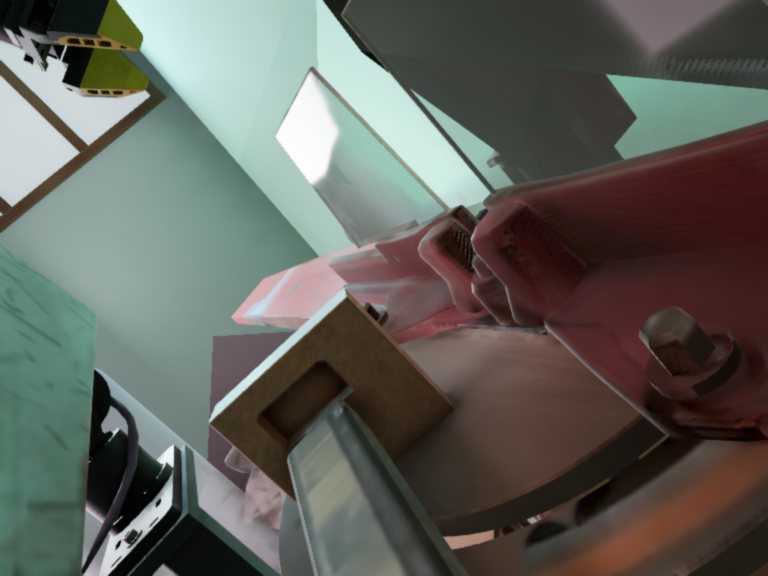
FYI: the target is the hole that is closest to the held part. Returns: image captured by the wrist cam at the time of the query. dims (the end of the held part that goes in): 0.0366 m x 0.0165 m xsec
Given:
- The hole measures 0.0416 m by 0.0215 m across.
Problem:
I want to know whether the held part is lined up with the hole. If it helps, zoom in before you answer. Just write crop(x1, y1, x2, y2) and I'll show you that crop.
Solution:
crop(160, 226, 510, 576)
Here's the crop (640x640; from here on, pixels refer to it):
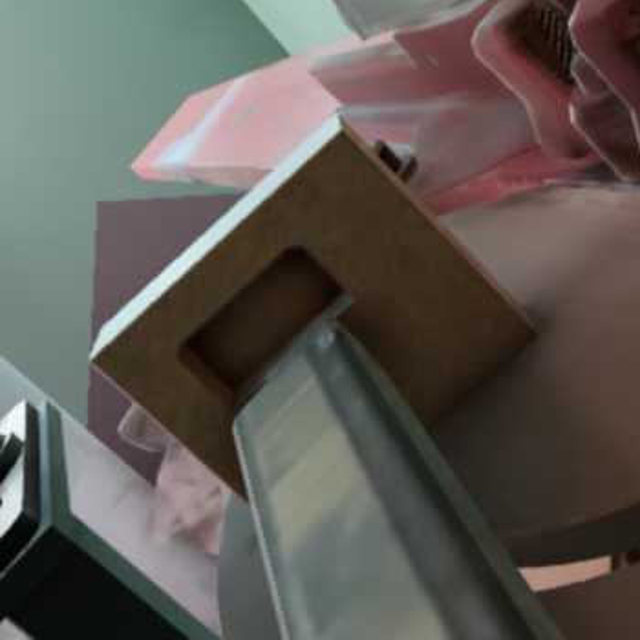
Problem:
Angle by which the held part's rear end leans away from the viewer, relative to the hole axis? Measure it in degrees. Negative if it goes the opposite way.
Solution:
-6
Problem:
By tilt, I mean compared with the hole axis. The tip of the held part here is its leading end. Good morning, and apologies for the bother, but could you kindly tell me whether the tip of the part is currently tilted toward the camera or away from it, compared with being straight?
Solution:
Away
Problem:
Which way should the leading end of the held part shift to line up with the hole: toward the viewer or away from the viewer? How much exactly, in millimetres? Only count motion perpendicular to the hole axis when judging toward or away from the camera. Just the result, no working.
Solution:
Toward, 14.7 mm
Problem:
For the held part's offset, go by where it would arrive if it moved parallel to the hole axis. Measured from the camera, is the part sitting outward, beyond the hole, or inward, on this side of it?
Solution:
Outward
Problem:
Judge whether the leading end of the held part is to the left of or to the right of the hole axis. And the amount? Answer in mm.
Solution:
Right, 9.1 mm
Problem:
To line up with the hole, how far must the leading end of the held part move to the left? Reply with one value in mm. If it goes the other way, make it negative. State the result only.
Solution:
9.1
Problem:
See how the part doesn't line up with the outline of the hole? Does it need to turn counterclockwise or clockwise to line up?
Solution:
clockwise
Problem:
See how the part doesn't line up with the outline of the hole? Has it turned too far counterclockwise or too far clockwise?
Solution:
counterclockwise
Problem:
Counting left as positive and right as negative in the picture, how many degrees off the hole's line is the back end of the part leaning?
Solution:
-12°
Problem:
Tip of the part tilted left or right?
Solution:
Left
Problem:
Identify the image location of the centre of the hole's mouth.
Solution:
[263, 326]
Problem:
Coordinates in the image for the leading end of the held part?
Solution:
[301, 389]
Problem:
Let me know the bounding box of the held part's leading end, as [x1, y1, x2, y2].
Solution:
[226, 312, 374, 467]
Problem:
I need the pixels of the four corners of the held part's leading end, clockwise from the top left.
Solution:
[328, 312], [374, 353], [275, 467], [226, 427]
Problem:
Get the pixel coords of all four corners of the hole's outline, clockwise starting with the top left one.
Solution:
[169, 354], [295, 239], [355, 299], [231, 412]
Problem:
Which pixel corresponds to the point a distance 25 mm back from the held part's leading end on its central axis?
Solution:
[327, 427]
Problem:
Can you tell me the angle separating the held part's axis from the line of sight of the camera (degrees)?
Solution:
23°
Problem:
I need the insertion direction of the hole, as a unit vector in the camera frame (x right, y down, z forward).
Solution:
[-0.12, -0.19, 0.97]
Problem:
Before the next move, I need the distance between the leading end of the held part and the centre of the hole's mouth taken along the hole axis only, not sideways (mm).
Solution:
4.5 mm
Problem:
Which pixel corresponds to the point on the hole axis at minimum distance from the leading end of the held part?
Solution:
[263, 334]
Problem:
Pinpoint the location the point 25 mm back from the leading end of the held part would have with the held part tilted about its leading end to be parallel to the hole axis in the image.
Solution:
[304, 441]
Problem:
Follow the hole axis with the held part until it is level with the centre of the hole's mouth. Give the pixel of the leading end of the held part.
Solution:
[301, 381]
